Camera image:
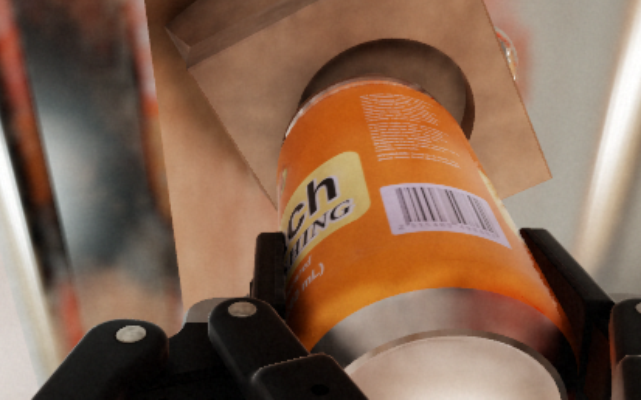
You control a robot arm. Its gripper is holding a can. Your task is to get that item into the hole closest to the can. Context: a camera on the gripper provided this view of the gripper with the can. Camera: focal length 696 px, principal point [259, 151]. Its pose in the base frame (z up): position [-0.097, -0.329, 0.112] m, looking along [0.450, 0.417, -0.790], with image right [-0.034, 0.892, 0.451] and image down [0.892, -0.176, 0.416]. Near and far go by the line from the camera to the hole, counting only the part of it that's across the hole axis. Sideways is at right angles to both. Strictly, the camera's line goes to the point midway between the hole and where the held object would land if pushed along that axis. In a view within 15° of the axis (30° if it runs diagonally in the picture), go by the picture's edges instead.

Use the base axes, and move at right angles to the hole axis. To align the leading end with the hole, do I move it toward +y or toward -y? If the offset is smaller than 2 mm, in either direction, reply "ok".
+y
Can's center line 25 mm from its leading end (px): [378, 195]
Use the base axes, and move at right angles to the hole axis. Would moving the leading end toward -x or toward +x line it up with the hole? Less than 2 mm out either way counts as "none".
-x
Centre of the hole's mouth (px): [384, 123]
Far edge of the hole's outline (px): [408, 194]
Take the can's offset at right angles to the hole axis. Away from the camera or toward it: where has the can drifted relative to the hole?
Away from it
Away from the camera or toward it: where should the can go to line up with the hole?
Toward it
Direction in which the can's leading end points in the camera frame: [0.01, -0.47, 0.88]
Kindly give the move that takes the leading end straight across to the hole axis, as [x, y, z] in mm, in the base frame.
[-7.4, 4.9, 2.7]
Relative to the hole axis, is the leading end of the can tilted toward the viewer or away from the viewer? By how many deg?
1.3 deg away
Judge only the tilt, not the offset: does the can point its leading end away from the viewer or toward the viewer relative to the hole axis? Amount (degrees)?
1.3 deg away
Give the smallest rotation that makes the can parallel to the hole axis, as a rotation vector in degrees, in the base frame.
[-2, 1, 0]
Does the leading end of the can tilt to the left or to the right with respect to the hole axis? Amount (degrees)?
1.1 deg right
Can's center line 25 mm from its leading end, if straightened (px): [380, 196]
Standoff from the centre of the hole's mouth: 5 mm
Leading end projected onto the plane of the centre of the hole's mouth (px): [364, 144]
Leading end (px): [366, 152]
